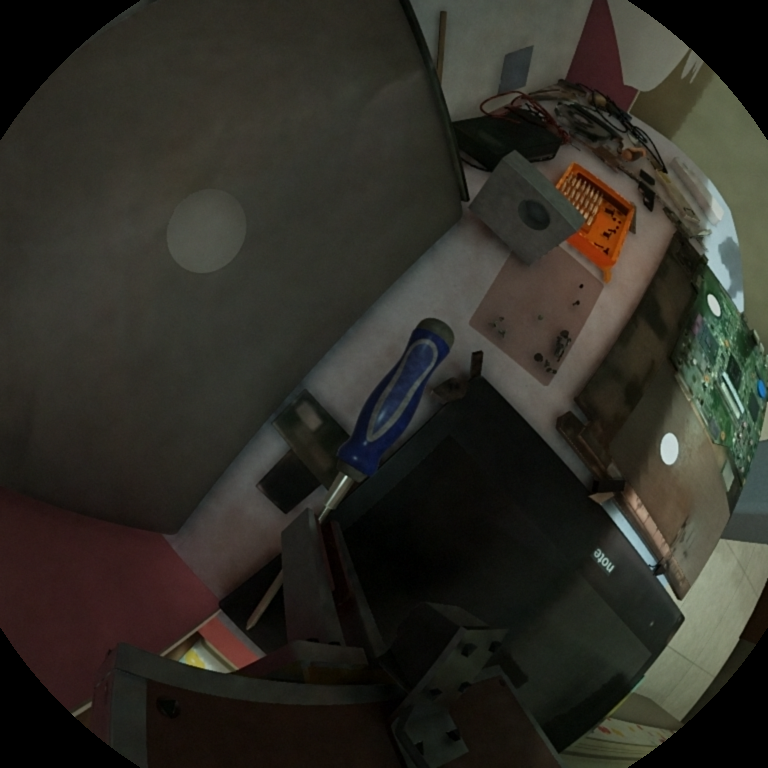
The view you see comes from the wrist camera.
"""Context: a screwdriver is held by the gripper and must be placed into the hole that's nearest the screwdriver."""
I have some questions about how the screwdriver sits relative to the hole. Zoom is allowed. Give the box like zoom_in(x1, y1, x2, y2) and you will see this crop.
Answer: zoom_in(280, 140, 650, 510)
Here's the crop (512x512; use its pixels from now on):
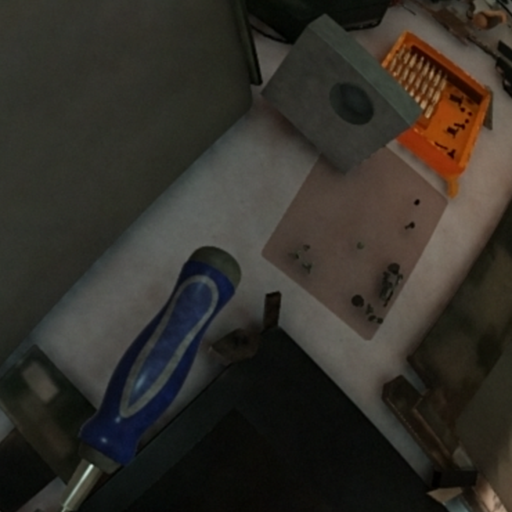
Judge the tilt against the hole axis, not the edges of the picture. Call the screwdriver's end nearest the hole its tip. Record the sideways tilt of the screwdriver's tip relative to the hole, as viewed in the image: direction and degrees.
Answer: Left, 10°
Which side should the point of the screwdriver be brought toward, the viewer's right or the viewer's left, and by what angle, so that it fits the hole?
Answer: The viewer's right, 10°
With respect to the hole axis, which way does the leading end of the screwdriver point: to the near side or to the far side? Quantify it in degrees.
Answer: far side, 7°
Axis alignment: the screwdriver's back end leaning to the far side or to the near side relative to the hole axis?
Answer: near side
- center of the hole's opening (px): [351, 103]
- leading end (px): [222, 257]
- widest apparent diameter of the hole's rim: 51 px
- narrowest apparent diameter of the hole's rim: 36 px
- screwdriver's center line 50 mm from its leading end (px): [159, 360]
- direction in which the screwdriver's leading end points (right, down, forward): [0.52, -0.81, 0.26]
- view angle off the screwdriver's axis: 60°
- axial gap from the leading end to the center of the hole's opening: 123 mm
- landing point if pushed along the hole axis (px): [359, 110]
